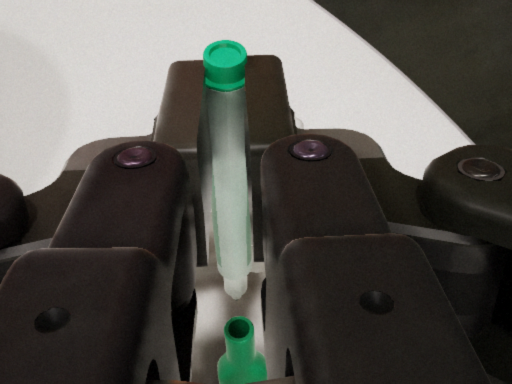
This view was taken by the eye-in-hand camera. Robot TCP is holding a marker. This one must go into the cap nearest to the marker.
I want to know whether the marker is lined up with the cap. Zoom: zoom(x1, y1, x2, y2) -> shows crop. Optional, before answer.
zoom(150, 220, 310, 380)
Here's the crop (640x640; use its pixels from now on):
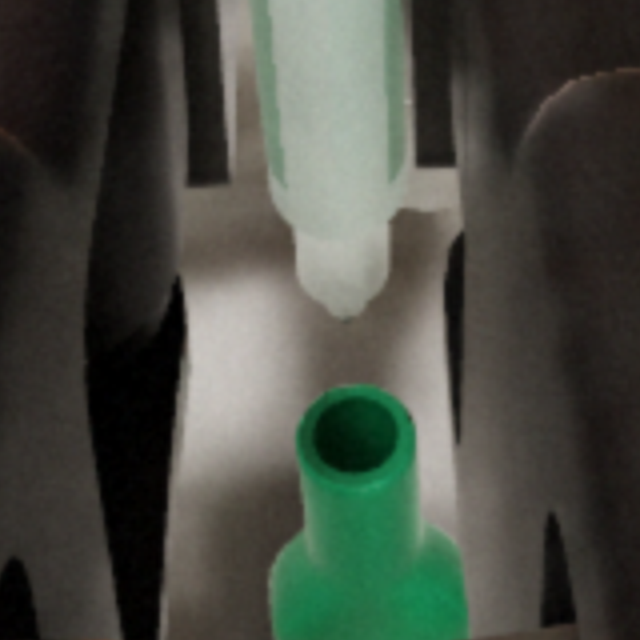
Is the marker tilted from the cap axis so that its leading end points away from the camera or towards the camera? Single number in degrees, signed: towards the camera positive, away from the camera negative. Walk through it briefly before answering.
If it were straight, the marker would be seen about 33° from end-on
It's seen about 27° from end-on
Its tail end leans 33 - 27 = 6° towards the camera, so its leading end points away from the camera
Final answer: -6
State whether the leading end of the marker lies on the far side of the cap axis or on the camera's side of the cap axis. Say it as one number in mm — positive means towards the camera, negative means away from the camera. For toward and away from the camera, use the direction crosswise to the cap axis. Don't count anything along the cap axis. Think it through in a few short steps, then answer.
Leading end at (345, 317), cap at (355, 435)
Gap along the axis ≈ 15.3 mm
Pushed straight in, it lands at (355, 416)
Its miss has a component of 18.4 px away from the camera
Scale that way ≈ 10.61 px/mm
Offset = 18.4 / 10.61 = 1.7 mm
Final answer: -1.7
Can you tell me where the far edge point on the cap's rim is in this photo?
(352, 397)
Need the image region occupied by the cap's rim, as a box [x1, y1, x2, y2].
[313, 397, 398, 473]
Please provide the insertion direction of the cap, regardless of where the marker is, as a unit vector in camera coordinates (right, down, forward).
[0.03, 0.69, 0.73]
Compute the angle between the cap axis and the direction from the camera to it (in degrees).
30°
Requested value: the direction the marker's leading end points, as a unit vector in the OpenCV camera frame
[0.00, 0.61, 0.79]
